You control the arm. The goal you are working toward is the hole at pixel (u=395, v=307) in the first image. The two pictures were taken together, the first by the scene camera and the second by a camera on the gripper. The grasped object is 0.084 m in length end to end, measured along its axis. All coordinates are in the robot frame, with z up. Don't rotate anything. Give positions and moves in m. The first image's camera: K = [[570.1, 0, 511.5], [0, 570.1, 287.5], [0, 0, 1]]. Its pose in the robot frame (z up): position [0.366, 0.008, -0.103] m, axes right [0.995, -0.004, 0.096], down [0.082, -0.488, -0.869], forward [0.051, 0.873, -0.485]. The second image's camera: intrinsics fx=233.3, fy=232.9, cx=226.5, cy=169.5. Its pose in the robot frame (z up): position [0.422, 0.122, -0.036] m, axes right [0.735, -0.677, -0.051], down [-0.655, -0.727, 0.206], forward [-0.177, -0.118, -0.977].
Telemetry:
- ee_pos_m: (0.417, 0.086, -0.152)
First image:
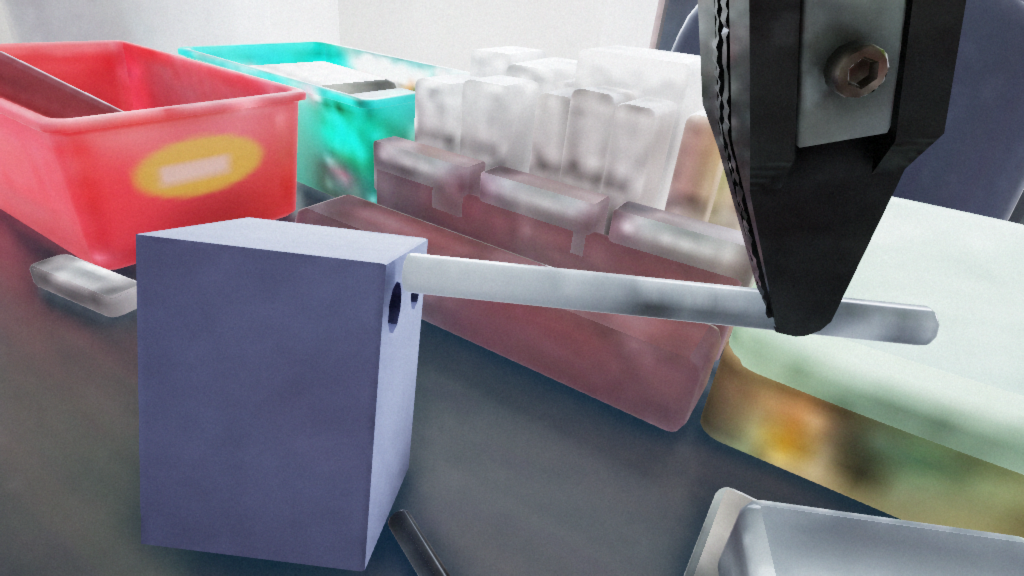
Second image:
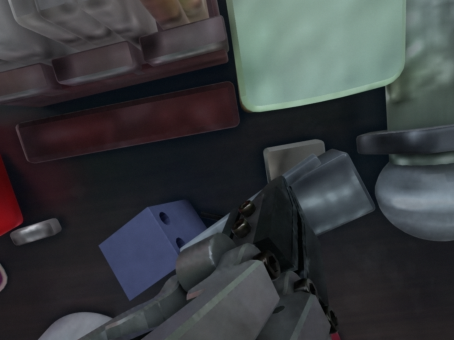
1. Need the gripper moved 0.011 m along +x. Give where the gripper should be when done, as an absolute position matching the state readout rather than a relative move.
(0.428, 0.086, -0.152)

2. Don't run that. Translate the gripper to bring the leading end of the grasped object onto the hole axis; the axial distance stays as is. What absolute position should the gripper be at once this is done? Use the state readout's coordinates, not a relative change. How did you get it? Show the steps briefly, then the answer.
Now at (0.417, 0.086, -0.152)
Move by (0.000, 0.002, -0.008)
x: 0.417 + 0.000 = 0.417
y: 0.086 + 0.002 = 0.088
z: -0.152 - 0.008 = -0.160
So: (0.417, 0.088, -0.160)
